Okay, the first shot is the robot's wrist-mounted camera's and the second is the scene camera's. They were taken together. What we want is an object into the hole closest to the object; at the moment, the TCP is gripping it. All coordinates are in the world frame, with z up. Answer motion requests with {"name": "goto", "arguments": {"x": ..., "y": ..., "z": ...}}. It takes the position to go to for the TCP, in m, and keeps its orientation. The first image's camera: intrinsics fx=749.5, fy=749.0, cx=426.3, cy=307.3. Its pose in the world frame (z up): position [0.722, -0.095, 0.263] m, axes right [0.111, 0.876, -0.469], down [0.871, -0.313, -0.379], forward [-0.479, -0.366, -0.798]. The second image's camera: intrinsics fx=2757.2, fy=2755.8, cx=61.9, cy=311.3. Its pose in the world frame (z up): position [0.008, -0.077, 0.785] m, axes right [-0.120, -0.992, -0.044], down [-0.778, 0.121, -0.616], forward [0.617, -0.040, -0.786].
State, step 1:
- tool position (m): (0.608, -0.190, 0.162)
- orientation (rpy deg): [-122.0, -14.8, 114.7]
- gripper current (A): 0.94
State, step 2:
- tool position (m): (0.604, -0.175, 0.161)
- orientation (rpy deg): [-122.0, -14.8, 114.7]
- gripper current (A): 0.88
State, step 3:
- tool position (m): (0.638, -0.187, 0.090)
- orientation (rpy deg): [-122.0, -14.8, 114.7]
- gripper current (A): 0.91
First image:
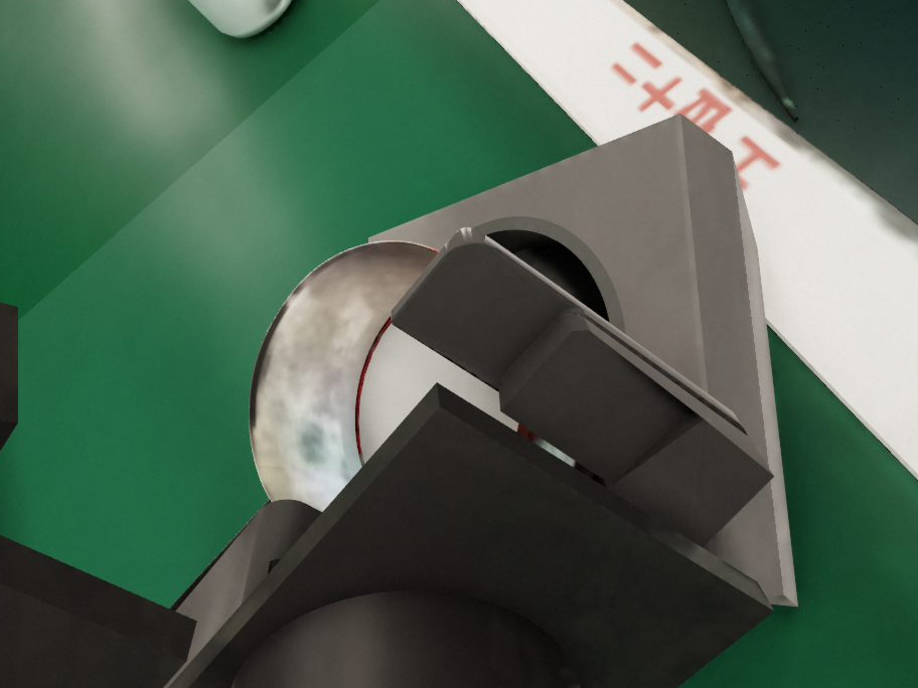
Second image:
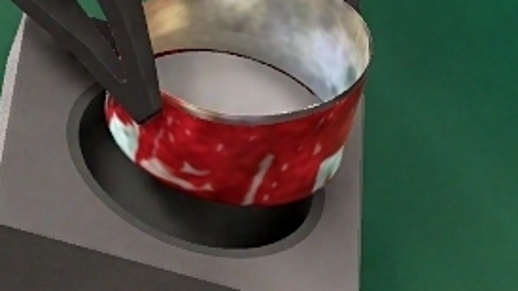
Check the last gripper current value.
0.91 A

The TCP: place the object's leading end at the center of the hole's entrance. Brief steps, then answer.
Now at (0.638, -0.187, 0.090)
Move by (-0.012, 0.011, -0.002)
x: 0.638 - 0.012 = 0.626
y: -0.187 + 0.011 = -0.176
z: 0.090 - 0.002 = 0.088
Answer: {"name": "goto", "arguments": {"x": 0.626, "y": -0.176, "z": 0.088}}

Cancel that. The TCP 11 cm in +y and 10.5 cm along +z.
{"name": "goto", "arguments": {"x": 0.638, "y": -0.077, "z": 0.195}}
